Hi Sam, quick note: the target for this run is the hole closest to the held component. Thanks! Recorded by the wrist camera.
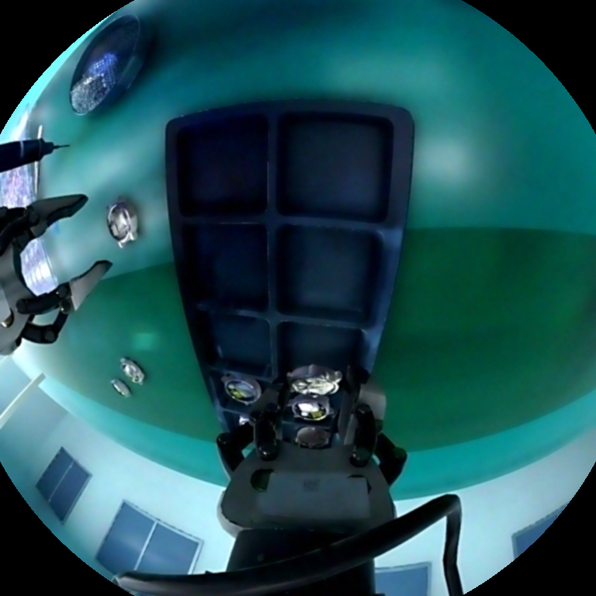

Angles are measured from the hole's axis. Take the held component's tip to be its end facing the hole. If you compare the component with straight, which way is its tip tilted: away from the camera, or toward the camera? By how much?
Toward the camera, 17 degrees

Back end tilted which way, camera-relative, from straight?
Away from the camera.

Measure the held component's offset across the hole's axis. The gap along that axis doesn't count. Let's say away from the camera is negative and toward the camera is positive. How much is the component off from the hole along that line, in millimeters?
-11 mm

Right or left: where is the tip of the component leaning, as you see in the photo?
left

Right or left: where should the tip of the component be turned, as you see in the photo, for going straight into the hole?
right
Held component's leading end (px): (314, 375)
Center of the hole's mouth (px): (318, 358)
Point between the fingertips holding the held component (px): (314, 383)
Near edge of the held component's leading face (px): (317, 364)
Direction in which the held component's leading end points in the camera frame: [0.10, -0.70, 0.71]
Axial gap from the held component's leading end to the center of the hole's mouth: 9 mm
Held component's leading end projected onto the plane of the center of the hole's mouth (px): (316, 368)
